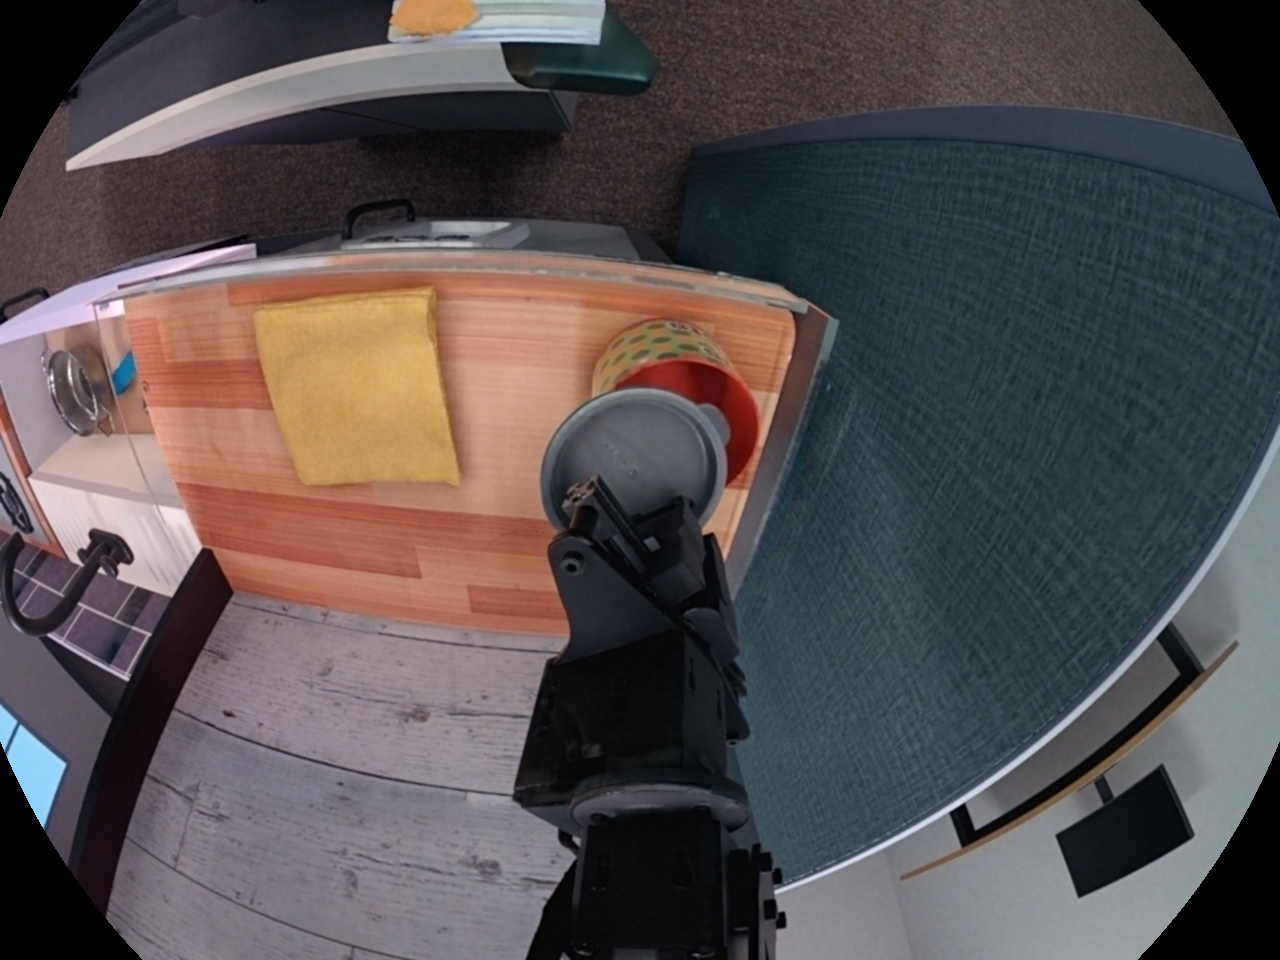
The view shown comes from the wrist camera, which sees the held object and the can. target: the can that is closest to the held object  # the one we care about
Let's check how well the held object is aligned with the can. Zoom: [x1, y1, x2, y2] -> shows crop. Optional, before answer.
[360, 220, 850, 710]
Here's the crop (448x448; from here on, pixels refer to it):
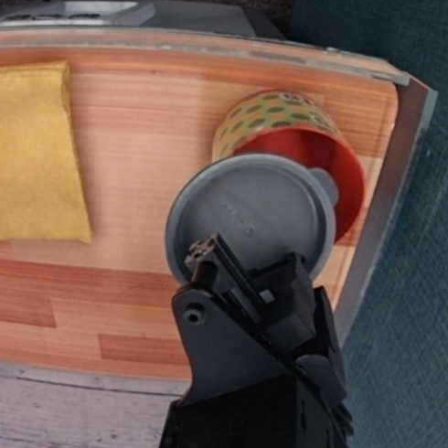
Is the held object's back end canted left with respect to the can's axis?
no
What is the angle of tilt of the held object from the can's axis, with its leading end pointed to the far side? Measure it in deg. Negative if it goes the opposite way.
9
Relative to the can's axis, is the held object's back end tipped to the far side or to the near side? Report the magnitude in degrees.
near side, 9 degrees
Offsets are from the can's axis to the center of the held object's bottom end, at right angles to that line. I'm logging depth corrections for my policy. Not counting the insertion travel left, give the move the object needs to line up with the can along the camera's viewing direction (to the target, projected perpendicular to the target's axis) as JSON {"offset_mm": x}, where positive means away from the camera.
{"offset_mm": -4}
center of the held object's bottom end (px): (249, 233)
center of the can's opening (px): (290, 200)
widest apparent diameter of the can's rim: 150 px
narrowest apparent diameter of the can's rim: 129 px
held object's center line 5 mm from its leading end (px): (252, 238)
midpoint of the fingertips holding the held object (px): (286, 283)
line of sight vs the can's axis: 31 degrees
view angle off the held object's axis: 27 degrees
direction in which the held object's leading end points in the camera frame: [-0.23, -0.40, 0.89]
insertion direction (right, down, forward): [-0.07, -0.57, 0.82]
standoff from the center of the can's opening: 13 mm
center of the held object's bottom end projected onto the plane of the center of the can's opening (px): (247, 215)
